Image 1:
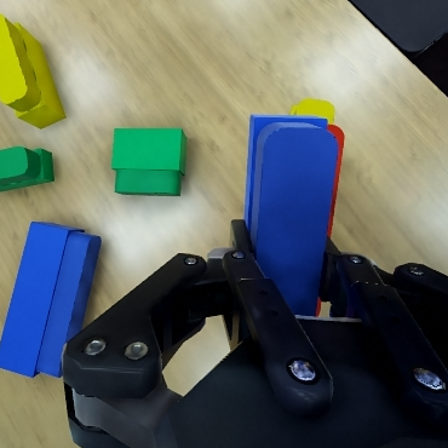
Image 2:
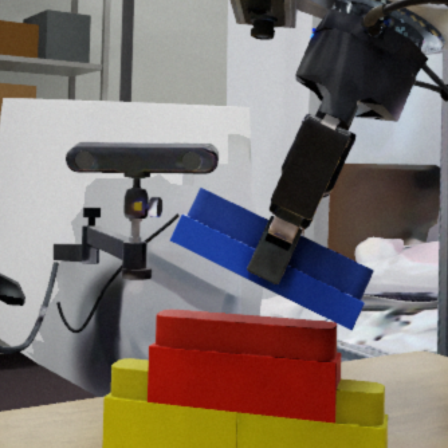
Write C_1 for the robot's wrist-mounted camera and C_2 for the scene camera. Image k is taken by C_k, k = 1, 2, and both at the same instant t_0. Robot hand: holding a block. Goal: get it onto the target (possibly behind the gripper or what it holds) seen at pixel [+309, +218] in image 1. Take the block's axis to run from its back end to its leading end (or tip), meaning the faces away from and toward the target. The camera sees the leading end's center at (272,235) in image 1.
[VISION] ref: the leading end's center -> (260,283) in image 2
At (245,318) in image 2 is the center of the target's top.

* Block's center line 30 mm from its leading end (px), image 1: (283,263)
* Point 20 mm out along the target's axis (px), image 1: (316,217)
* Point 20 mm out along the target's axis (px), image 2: (245,288)
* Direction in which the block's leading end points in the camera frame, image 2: [-0.43, 0.90, -0.07]
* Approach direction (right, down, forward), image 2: [-0.02, 1.00, -0.05]
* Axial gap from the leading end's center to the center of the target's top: 28 mm
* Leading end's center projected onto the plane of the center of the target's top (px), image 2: (259,326)
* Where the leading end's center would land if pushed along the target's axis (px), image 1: (267,234)
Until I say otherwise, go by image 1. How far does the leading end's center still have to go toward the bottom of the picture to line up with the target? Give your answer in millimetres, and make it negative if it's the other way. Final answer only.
-10
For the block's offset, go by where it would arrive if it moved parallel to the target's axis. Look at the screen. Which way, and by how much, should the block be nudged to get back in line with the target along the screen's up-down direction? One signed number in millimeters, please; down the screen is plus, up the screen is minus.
-10 mm
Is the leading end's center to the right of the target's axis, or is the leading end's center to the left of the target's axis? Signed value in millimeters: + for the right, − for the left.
-25
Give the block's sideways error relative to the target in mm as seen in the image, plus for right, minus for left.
-25 mm
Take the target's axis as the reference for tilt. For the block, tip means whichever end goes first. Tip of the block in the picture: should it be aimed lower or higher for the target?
lower
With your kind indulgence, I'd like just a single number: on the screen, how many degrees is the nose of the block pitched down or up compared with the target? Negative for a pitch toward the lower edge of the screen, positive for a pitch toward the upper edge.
+23.9°
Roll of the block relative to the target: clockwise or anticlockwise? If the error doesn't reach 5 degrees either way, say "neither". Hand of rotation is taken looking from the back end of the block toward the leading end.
Anticlockwise
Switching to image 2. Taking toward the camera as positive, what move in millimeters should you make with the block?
-26 mm
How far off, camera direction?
26 mm too close to the camera.
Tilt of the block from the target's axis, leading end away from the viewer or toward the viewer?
Toward
